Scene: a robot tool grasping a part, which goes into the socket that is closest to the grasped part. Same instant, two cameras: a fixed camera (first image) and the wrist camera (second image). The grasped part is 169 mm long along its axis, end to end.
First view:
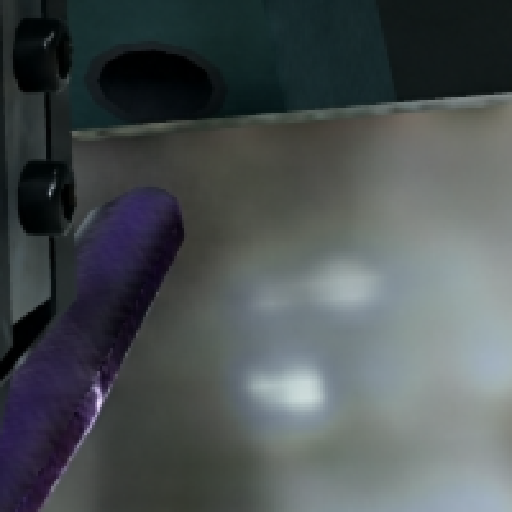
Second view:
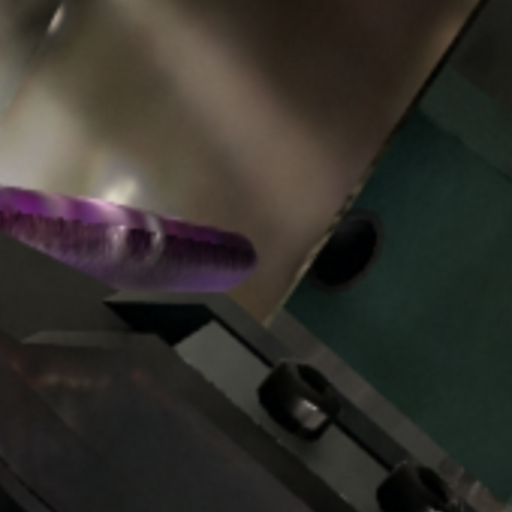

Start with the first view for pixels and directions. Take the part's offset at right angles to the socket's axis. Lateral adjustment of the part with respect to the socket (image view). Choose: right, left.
Left
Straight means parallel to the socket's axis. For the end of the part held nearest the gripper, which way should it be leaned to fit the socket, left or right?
right
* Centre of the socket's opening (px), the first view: [155, 85]
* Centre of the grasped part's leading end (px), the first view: [154, 197]
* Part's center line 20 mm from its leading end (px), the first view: [88, 312]
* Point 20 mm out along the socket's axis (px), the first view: [112, 197]
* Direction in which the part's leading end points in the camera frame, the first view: [0.27, -0.40, 0.87]
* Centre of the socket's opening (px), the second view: [344, 251]
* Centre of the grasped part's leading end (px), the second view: [246, 267]
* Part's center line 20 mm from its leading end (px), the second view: [158, 257]
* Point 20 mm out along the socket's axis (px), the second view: [261, 248]
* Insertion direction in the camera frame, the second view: [0.53, 0.01, 0.85]
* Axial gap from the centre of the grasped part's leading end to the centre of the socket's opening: 18.9 mm
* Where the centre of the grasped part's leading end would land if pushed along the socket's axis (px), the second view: [325, 268]
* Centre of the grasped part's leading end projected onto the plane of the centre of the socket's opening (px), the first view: [194, 91]
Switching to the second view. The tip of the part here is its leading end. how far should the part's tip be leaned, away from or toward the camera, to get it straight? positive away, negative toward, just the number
-5°
